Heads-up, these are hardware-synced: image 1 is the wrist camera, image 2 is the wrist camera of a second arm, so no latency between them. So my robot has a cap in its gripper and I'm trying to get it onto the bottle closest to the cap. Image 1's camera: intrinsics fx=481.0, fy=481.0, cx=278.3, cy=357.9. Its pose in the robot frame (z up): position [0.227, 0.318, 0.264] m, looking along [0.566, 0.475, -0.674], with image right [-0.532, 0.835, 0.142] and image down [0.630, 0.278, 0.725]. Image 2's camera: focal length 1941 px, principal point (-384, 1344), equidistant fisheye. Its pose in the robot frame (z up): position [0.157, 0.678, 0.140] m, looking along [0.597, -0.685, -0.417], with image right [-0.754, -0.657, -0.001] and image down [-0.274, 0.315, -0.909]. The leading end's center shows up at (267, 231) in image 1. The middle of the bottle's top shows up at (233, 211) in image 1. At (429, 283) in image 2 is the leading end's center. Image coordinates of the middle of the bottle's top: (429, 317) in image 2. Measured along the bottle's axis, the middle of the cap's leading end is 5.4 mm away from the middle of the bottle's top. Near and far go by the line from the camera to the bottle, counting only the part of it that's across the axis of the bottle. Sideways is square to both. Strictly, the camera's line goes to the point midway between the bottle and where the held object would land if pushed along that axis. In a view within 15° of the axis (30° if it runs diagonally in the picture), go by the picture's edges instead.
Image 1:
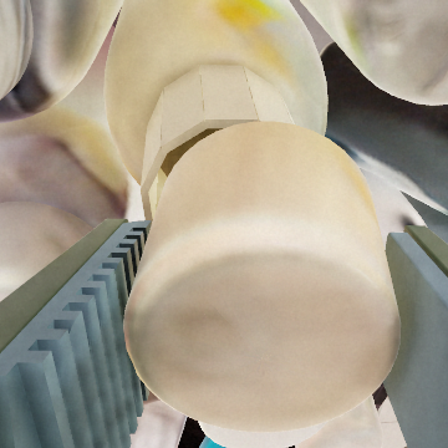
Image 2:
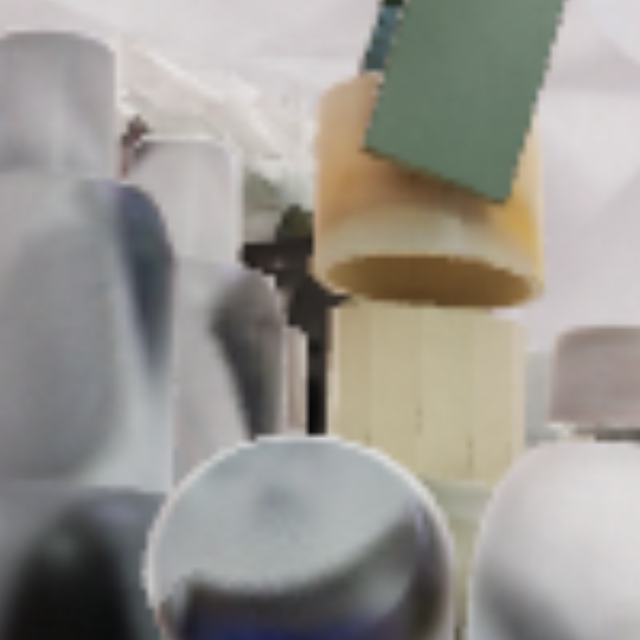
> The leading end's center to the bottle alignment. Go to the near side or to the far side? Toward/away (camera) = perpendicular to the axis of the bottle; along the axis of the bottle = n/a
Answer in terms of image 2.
far side
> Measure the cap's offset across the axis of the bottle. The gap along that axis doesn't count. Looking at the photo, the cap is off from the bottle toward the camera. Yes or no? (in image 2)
Yes
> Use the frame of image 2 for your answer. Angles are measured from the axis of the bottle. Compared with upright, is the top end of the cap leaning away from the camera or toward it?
away
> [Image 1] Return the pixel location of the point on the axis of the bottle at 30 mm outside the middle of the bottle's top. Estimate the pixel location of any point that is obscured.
(249, 317)
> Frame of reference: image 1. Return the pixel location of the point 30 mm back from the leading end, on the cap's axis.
(266, 346)
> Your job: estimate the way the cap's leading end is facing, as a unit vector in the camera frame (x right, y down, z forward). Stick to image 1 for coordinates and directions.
[-0.01, -0.72, 0.69]
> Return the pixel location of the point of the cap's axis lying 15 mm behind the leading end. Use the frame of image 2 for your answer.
(429, 200)
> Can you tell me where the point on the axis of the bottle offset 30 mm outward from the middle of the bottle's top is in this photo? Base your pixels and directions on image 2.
(432, 150)
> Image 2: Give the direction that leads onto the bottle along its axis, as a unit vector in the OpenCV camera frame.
[0.00, 0.91, 0.42]
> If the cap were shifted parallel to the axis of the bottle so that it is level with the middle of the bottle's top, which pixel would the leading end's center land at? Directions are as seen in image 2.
(428, 313)
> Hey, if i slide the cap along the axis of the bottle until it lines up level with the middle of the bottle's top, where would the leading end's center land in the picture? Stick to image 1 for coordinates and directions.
(263, 216)
